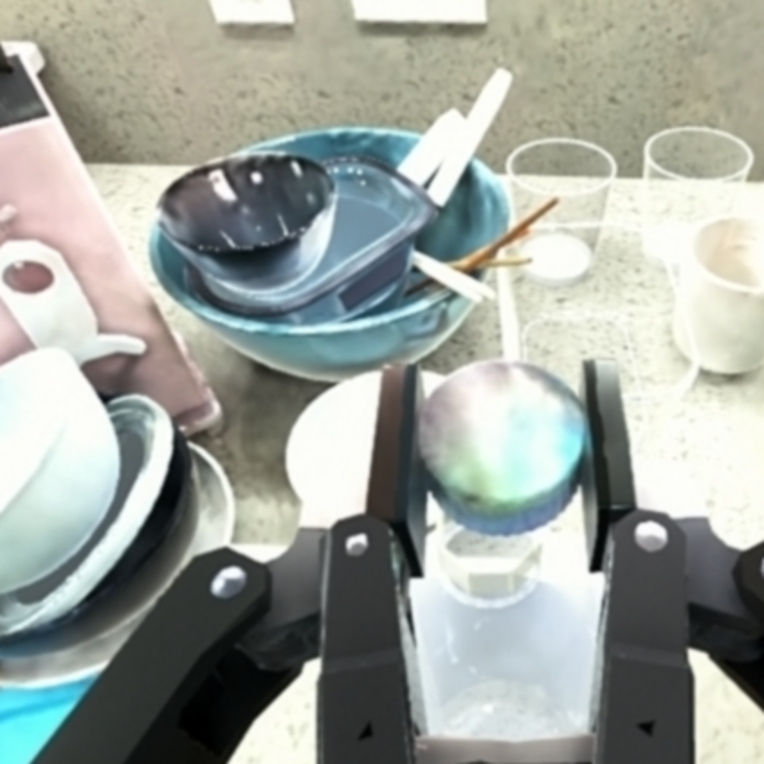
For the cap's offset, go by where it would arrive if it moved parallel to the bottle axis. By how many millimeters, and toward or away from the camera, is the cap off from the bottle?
6 mm toward the camera.

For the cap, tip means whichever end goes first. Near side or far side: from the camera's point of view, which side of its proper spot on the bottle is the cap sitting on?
Near side

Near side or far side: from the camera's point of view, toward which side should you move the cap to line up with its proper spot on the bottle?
Far side

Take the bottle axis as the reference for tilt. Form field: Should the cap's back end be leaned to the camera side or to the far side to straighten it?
The back end should be leaned 8.7° to the far side.

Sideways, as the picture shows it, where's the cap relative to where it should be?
Too far right

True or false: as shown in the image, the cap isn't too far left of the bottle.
True

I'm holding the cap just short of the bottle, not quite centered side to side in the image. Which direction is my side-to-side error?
Rightward.
